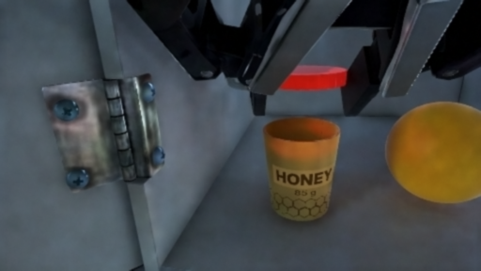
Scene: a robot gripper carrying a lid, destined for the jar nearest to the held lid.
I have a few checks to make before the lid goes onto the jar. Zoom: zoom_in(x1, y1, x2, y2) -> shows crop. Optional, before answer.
zoom_in(240, 60, 380, 200)
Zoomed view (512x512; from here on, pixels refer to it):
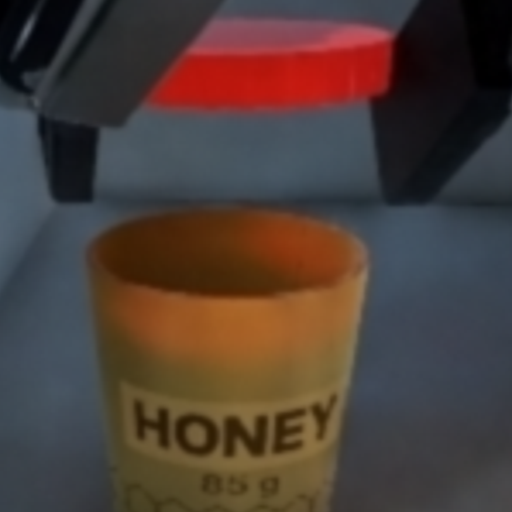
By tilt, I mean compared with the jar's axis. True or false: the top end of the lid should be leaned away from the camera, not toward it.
False
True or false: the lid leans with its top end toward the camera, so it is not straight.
False
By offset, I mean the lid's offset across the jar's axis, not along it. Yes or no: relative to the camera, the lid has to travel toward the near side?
Yes
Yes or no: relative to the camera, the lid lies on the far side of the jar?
Yes
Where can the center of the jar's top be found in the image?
(223, 248)
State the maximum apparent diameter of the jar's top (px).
285
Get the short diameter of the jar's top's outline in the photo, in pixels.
91
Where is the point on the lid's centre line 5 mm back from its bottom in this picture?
(228, 51)
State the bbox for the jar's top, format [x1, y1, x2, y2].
[85, 208, 370, 299]
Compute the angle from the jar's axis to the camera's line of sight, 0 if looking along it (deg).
71
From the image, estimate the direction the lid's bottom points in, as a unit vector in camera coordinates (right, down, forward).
[0.03, 0.95, 0.32]
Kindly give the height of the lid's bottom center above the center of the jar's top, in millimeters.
26
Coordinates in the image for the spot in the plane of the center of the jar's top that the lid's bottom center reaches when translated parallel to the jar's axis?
(224, 233)
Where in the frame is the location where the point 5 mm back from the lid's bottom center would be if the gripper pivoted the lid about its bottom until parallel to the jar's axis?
(228, 51)
